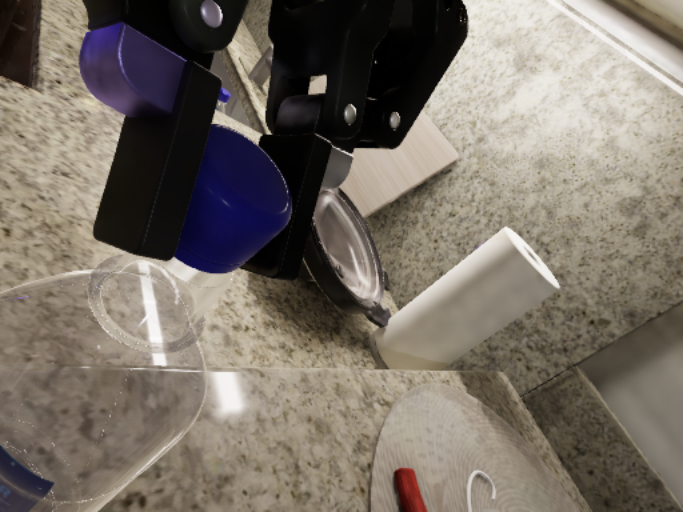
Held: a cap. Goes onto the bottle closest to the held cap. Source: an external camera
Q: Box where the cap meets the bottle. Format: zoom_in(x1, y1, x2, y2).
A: zoom_in(70, 110, 290, 330)
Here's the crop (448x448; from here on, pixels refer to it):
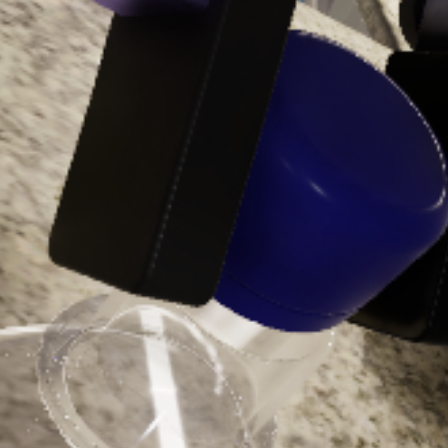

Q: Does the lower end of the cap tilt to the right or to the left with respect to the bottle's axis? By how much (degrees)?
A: left, 6 degrees

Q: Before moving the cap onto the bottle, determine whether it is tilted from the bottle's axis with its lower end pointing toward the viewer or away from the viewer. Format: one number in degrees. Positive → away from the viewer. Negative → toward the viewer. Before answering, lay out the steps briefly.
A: If it were straight, the cap would be seen about 57° from end-on
It's seen about 52° from end-on
Its top leans 57 - 52 = 5° toward the viewer, so its lower end points away from the viewer
=> 5
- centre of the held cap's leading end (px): (260, 224)
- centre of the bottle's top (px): (250, 289)
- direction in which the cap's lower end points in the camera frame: [-0.73, 0.51, 0.46]
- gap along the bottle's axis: 8.7 mm
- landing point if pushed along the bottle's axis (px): (222, 271)
